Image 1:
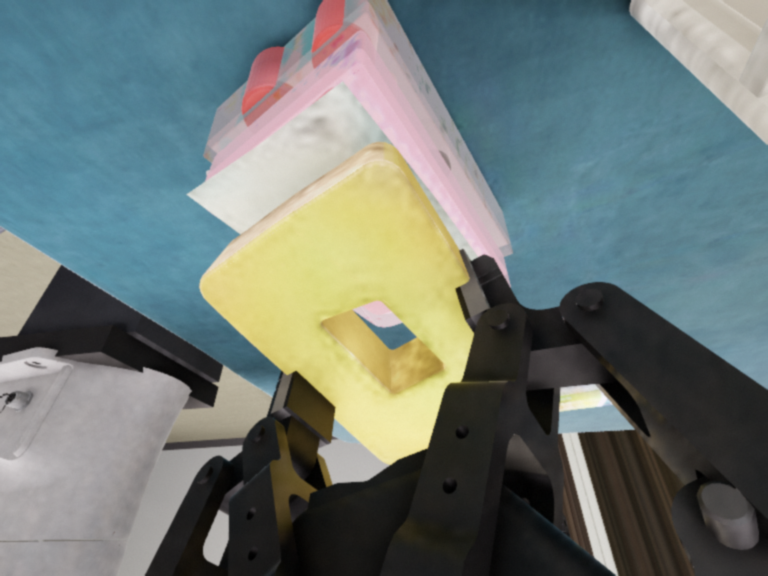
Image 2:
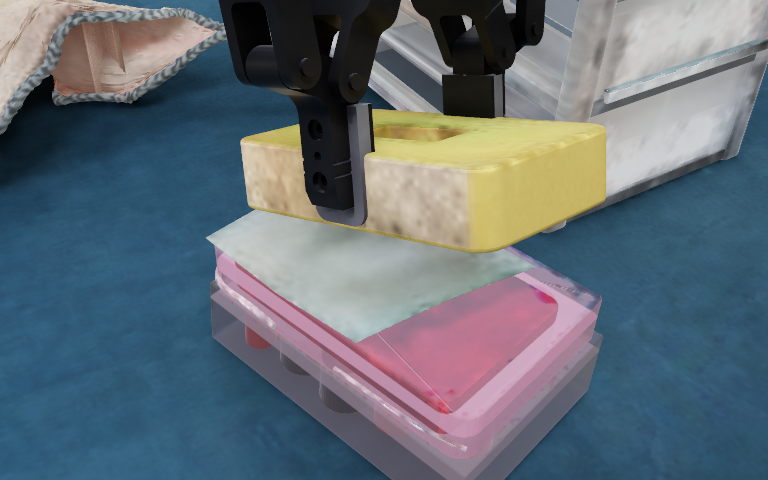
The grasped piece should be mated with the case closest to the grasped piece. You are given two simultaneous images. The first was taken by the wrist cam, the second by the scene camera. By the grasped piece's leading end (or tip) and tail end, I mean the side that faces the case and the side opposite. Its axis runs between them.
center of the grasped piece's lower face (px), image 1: (388, 311)
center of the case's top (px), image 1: (373, 250)
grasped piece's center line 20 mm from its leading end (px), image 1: (389, 346)
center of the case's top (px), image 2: (397, 266)
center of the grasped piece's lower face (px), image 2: (418, 203)
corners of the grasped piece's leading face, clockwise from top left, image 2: (237, 207), (372, 167), (615, 199), (488, 258)
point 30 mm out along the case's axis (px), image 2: (400, 201)
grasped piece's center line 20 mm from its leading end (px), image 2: (414, 146)
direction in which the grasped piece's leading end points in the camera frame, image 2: [0.07, 0.95, 0.29]
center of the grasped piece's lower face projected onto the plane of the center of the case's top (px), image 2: (413, 267)
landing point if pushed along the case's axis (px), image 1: (387, 252)

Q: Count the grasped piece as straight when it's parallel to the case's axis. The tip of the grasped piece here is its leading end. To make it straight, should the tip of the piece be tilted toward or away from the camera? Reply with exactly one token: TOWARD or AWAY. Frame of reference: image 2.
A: AWAY

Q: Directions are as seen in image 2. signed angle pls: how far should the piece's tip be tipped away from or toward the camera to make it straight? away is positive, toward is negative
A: +23°

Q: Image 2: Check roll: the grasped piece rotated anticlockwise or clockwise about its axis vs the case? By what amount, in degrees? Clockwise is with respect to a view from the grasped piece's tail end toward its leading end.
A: clockwise, 1°

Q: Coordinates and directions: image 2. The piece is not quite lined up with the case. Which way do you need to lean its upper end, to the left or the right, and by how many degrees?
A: To the right, 7°
